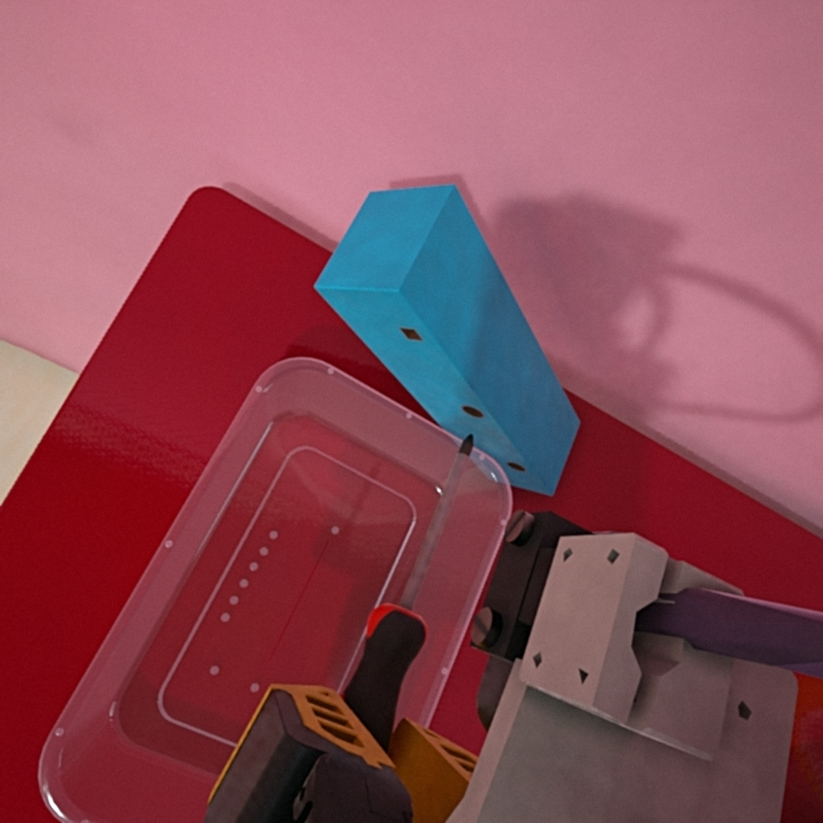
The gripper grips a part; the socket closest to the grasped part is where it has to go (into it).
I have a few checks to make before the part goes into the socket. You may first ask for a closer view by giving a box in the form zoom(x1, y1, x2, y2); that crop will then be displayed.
zoom(420, 380, 550, 510)
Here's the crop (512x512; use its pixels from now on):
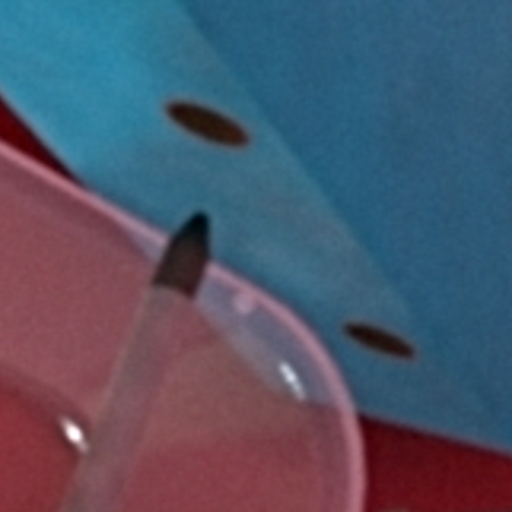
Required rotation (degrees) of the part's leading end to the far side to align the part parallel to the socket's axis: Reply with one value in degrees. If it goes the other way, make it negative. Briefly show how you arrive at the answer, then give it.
Leading end at (202, 213)
20 mm back along its center line: (131, 398)
If it were straight, that would be at (121, 398)
The difference has a component of 2.8 px to the near side
At about 2.45 px/mm, that's 2.8 / 2.45 = 1.1 mm
Its back end leans asin(1.1 / 20) = 3° that way, so its leading end points to the far side
=> -3
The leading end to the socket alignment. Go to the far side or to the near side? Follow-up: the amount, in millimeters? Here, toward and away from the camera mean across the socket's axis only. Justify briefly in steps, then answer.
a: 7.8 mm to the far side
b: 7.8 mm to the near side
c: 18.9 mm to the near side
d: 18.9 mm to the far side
Leading end at (202, 213), socket at (206, 124)
Gap along the axis ≈ 5.8 mm
Pushed straight in, it lands at (225, 162)
Its miss has a component of 27.6 px to the far side
Scale that way ≈ 3.56 px/mm
Offset = 27.6 / 3.56 = 7.8 mm
=> b
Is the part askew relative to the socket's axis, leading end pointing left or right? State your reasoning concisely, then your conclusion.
Leading end at (202, 213)
20 mm back along its center line: (131, 398)
If it were straight, that would be at (121, 398)
The difference has a component of 9.2 px right
At about 10.75 px/mm, that's 9.2 / 10.75 = 0.9 mm
Its back end leans asin(0.9 / 20) = 3° that way, so its leading end points left
=> Left
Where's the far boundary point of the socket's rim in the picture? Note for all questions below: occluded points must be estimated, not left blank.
(201, 136)
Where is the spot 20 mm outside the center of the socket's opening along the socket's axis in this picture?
(123, 310)
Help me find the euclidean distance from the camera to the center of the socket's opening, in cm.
21.6 cm
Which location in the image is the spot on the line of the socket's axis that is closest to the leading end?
(183, 176)
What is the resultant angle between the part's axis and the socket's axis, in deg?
4°
